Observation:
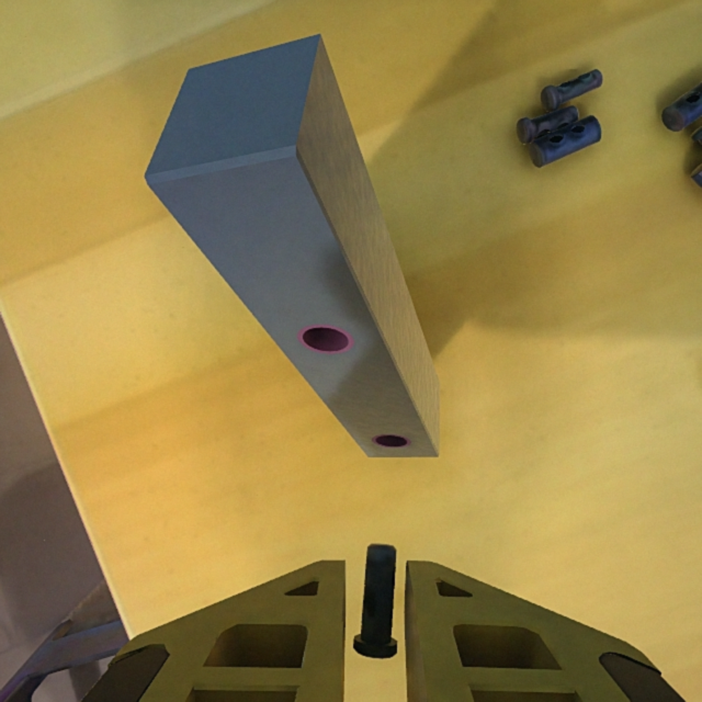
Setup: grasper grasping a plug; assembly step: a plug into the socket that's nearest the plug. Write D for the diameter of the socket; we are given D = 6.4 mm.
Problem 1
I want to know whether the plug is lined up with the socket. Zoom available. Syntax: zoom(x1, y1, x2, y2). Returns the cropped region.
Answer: zoom(170, 302, 570, 702)
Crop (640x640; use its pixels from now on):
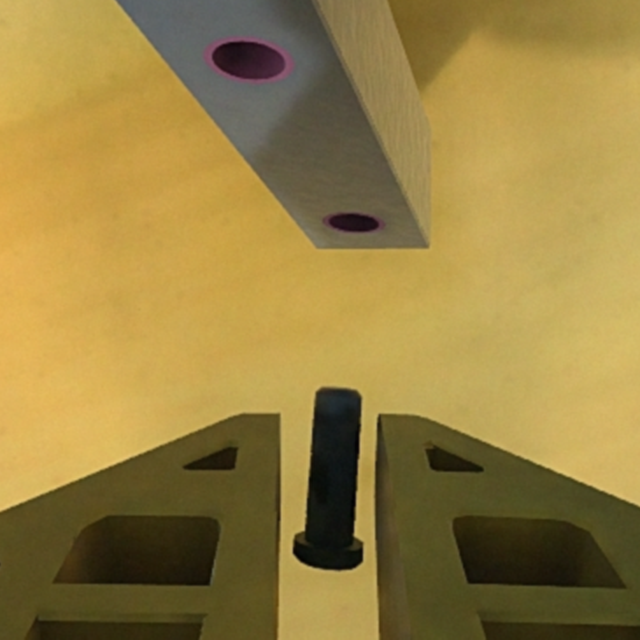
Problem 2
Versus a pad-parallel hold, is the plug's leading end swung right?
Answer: yes
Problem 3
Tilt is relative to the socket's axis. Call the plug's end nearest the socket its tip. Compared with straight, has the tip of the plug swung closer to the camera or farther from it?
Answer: closer
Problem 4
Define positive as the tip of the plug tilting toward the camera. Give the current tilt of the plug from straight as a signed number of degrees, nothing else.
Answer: 14
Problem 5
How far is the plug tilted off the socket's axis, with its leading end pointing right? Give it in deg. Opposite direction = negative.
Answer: 0
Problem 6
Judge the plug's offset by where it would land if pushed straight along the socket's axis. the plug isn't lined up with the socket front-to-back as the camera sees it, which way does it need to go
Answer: back, away from the camera
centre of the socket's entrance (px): [353, 223]
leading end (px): [339, 388]
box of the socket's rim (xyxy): [328, 214, 379, 231]
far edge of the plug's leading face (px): [339, 386]
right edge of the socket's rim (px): [379, 225]
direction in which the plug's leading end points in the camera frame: [0.09, -0.96, 0.26]
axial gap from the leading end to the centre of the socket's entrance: 20.5 mm
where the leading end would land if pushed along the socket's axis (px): [350, 210]
